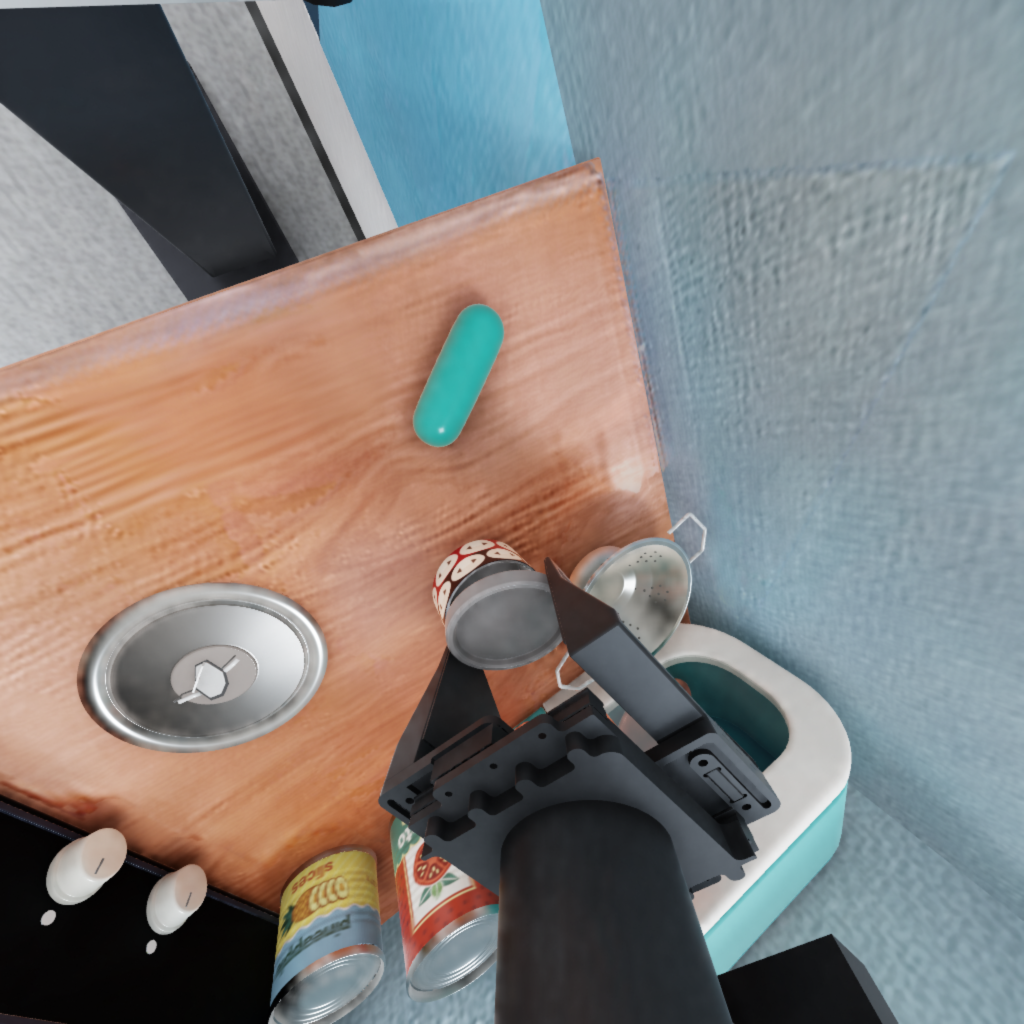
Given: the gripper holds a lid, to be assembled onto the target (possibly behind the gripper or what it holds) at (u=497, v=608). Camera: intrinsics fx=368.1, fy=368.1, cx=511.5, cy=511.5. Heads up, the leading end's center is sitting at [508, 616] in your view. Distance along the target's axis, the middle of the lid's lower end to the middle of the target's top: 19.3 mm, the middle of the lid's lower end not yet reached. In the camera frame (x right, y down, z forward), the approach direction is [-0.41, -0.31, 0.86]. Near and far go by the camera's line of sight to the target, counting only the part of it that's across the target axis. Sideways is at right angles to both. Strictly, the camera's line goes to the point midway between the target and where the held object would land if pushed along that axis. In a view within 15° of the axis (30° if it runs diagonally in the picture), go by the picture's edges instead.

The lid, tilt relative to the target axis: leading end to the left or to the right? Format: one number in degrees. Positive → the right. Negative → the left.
16.4
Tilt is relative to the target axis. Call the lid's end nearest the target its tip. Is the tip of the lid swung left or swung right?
It's swung right.
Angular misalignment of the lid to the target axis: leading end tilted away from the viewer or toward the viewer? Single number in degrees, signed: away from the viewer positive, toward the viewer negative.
-6.8
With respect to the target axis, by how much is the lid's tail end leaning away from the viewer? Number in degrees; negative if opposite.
6.8
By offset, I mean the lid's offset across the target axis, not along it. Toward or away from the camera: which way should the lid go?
Away from the camera
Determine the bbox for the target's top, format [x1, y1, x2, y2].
[444, 558, 544, 654]
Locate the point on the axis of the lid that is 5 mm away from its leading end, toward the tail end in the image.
[510, 624]
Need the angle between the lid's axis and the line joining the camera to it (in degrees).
50.6
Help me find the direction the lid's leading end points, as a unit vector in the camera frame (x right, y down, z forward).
[-0.21, -0.54, 0.81]
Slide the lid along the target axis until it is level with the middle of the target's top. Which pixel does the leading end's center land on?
[494, 598]
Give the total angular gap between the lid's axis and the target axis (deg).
17.8
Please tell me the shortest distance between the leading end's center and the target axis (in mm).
7
